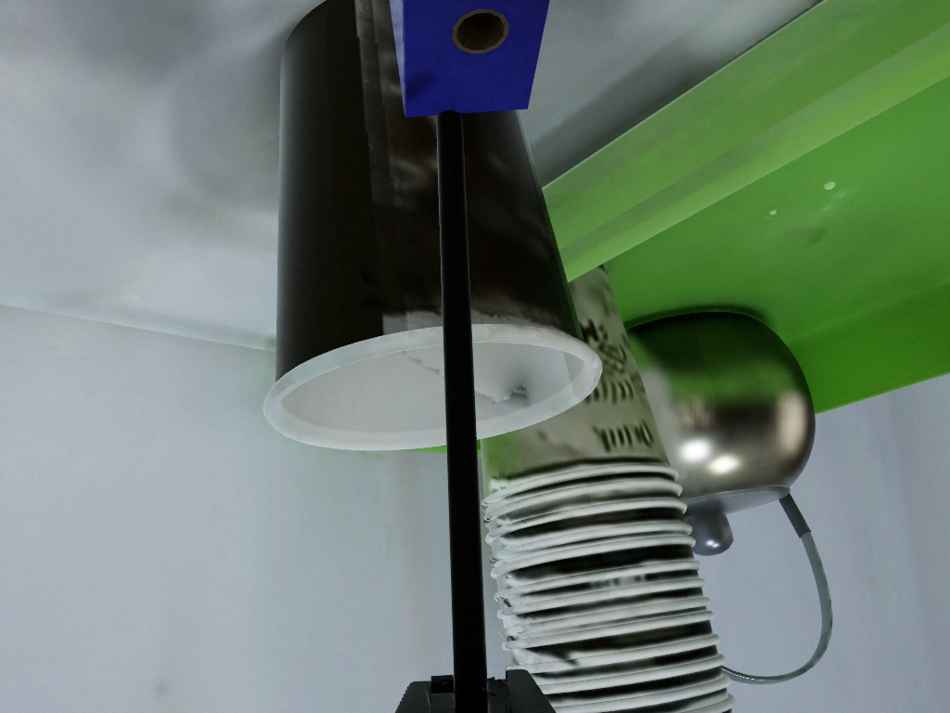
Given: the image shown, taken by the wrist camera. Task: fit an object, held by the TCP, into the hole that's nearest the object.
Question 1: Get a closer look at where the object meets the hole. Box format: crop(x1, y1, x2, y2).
crop(320, 0, 690, 370)
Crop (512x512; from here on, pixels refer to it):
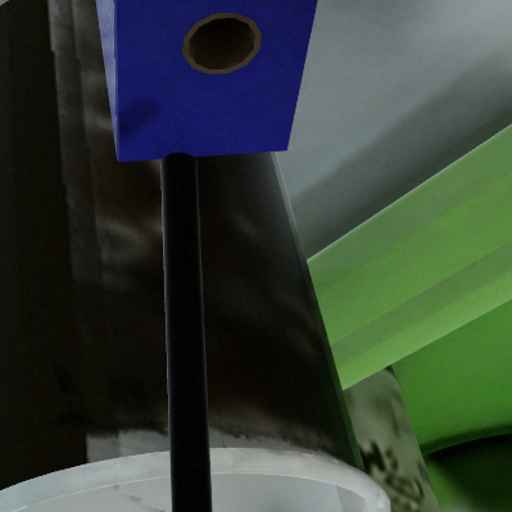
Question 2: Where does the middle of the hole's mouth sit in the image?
(221, 44)
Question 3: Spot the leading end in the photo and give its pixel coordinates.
(178, 164)
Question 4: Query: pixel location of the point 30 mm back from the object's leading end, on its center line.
(187, 401)
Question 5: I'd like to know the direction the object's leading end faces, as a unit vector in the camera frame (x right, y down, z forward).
[-0.04, -0.95, 0.32]
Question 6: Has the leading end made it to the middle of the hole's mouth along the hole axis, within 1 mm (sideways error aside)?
no
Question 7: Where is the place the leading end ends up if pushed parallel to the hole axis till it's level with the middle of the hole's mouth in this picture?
(167, 92)
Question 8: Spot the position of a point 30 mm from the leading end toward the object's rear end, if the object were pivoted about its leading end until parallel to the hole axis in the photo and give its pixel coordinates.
(215, 394)
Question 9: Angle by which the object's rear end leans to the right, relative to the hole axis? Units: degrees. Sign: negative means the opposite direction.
-6
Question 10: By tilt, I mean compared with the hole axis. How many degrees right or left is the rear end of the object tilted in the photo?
6° left.
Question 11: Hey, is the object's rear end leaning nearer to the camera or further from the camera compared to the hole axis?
further
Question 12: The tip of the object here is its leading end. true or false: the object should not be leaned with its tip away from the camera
false
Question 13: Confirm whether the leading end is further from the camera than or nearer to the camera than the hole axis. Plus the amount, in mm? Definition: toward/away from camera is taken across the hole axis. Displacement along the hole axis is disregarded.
further, 5.9 mm
